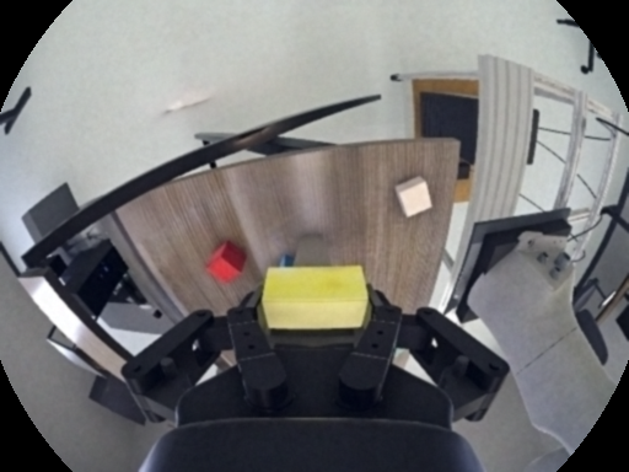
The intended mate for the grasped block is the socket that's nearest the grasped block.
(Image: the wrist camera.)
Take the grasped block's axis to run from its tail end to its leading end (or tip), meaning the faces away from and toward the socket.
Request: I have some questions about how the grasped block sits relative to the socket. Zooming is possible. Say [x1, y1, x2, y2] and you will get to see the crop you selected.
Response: [180, 260, 380, 460]
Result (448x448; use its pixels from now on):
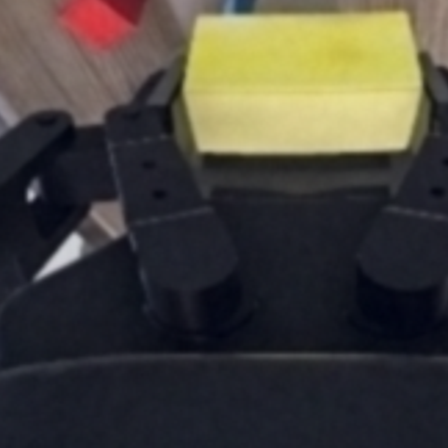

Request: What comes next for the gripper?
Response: Shift the grasped block 1.6 mm left and 3.3 mm away from the camera. Then push it straight in.

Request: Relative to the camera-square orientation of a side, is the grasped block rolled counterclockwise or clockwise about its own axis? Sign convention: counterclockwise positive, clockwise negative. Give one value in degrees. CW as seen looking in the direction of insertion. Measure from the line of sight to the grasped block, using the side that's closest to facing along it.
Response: -1
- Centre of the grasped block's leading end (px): [301, 115]
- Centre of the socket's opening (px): [296, 125]
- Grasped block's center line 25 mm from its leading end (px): [300, 59]
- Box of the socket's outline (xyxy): [189, 83, 403, 168]
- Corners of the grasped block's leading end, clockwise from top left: [209, 79], [394, 77], [406, 151], [197, 154]
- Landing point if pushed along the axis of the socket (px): [301, 134]
